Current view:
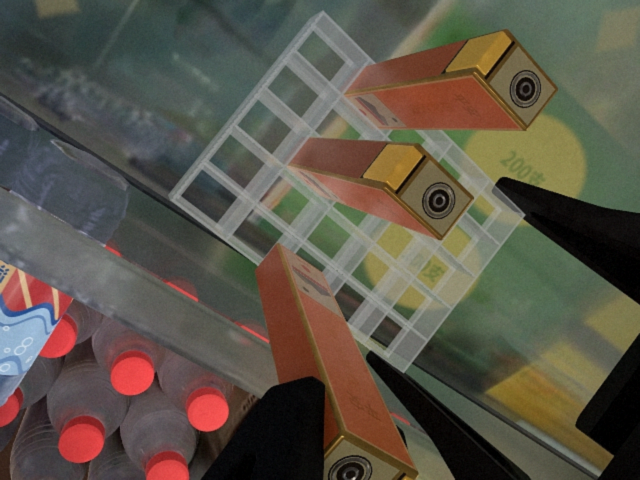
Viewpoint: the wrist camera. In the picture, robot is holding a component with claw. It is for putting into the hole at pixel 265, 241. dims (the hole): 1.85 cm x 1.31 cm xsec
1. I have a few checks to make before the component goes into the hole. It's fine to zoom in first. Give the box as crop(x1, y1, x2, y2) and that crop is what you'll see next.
crop(160, 140, 440, 420)
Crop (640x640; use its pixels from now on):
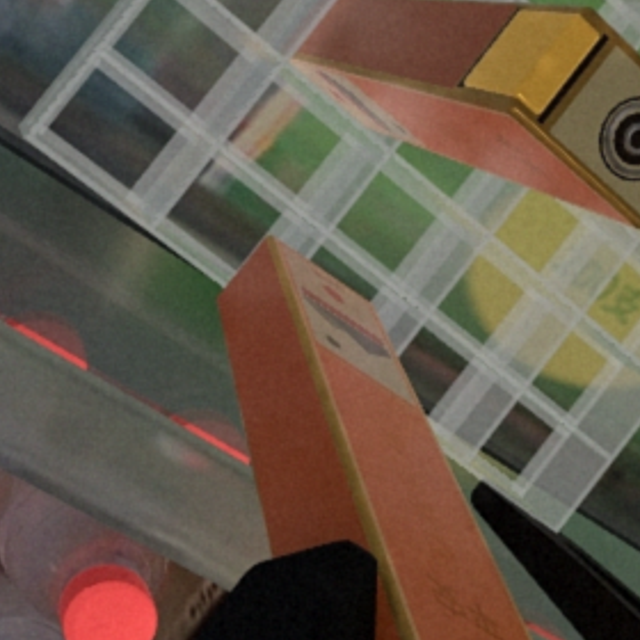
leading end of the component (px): (295, 301)
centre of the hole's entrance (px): (241, 231)
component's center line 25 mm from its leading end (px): (327, 395)
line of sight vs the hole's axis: 16°
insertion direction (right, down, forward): [-0.30, -0.19, 0.94]
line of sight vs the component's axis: 26°
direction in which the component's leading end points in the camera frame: [-0.19, -0.36, 0.91]
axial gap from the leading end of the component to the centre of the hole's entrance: 11.3 mm
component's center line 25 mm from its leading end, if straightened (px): (352, 357)
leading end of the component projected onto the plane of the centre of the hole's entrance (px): (274, 281)
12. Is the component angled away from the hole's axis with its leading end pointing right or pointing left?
right
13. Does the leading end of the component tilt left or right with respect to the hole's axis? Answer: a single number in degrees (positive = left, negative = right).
-6
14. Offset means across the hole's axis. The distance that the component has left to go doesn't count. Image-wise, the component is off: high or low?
Low
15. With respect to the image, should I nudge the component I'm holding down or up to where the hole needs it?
up
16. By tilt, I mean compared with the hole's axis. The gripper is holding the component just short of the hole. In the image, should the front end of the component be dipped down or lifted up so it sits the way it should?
down
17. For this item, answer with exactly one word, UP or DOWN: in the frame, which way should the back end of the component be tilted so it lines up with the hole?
UP
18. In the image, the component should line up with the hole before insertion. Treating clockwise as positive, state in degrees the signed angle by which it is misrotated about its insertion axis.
-3°
